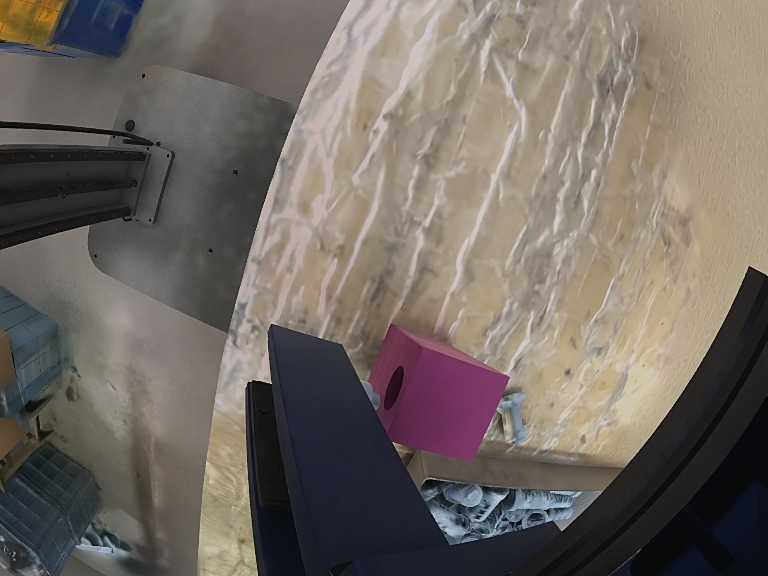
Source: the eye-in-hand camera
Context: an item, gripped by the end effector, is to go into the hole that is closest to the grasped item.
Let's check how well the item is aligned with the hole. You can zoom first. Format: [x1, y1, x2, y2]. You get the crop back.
[290, 320, 430, 460]
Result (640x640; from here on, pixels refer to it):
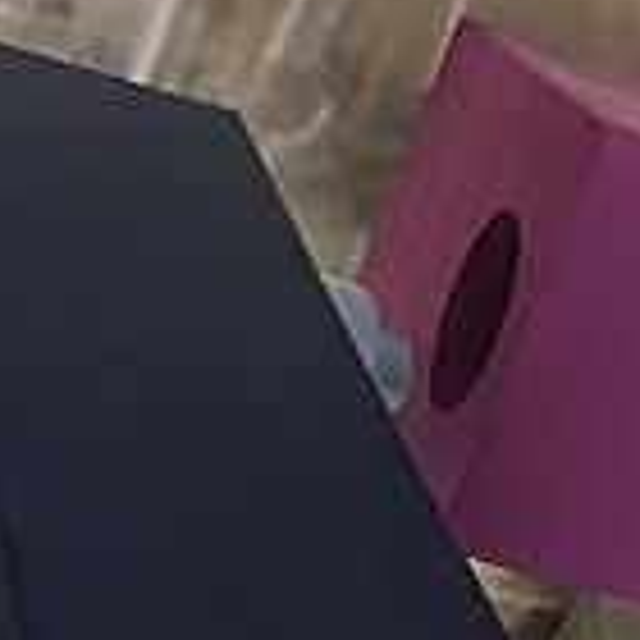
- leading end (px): (390, 388)
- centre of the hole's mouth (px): (473, 312)
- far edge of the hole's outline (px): (445, 306)
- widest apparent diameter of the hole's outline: 219 px
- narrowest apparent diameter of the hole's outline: 60 px
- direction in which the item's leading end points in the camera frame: [0.88, 0.38, 0.28]
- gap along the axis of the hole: 4.0 mm
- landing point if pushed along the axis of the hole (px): (436, 403)

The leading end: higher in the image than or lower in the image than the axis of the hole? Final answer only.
lower

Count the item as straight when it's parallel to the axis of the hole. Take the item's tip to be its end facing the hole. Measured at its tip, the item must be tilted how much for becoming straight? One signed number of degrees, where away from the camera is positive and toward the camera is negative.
-8°

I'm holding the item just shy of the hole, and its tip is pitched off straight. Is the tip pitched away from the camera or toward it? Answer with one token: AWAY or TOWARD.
AWAY

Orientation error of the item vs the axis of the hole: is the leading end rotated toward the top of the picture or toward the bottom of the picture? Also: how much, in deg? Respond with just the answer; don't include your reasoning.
up, 1°
